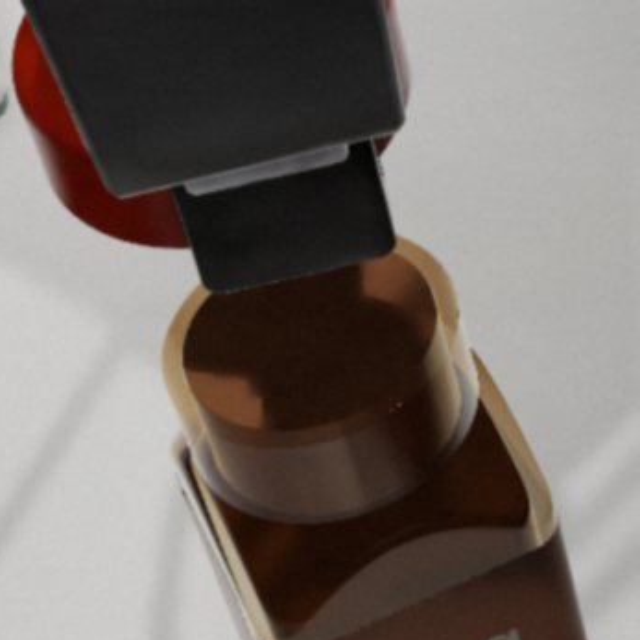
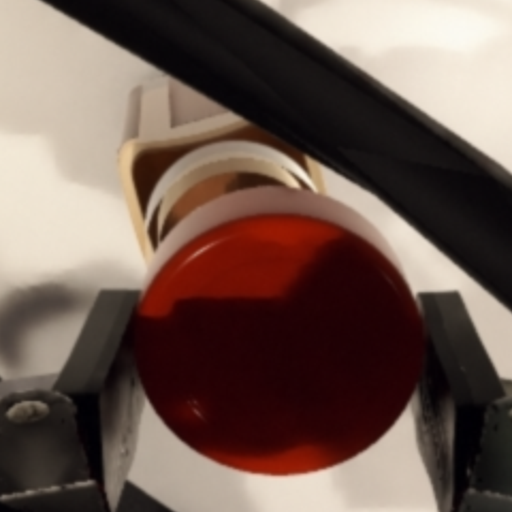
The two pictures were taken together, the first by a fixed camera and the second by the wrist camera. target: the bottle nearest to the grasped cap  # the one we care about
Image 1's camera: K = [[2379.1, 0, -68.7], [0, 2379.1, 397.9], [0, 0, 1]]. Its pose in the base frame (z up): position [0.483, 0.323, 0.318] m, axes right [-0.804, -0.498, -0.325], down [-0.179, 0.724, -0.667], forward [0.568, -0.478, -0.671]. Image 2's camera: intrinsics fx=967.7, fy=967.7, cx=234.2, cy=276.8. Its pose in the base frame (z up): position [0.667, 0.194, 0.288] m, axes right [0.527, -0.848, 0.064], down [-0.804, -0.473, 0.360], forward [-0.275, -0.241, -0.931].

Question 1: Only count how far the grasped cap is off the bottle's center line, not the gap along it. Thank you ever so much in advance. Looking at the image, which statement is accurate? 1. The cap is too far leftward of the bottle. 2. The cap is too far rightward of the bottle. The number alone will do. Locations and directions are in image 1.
1
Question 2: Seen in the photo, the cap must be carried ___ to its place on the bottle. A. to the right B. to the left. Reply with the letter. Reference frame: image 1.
A
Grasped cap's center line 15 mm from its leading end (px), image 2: (277, 355)
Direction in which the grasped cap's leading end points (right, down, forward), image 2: [0.01, -0.37, 0.93]
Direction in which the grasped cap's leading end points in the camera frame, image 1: [0.31, 0.61, 0.73]
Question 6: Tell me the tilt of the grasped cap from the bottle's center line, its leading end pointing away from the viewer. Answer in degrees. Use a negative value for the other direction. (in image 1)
5
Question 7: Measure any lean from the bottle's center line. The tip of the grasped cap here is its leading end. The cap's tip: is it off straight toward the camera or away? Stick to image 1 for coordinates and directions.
Away, by 5°.
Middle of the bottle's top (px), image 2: (240, 252)
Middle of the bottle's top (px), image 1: (306, 331)
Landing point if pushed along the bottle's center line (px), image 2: (256, 243)
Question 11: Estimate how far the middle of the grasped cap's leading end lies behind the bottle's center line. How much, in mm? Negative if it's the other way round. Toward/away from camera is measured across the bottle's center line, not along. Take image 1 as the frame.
3
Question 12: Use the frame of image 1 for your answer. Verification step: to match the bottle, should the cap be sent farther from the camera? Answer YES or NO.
NO
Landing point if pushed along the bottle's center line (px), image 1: (290, 317)
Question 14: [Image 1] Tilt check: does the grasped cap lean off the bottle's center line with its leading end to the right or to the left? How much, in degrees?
0 deg
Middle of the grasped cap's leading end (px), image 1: (222, 108)
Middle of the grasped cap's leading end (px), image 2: (275, 314)
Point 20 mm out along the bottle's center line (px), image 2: (248, 289)
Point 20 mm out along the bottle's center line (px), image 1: (270, 218)
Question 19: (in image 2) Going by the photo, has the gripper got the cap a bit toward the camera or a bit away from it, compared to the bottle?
A bit toward the camera, 1 mm.
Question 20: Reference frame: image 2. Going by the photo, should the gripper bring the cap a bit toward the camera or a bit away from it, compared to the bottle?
A bit away from the camera, 1 mm.
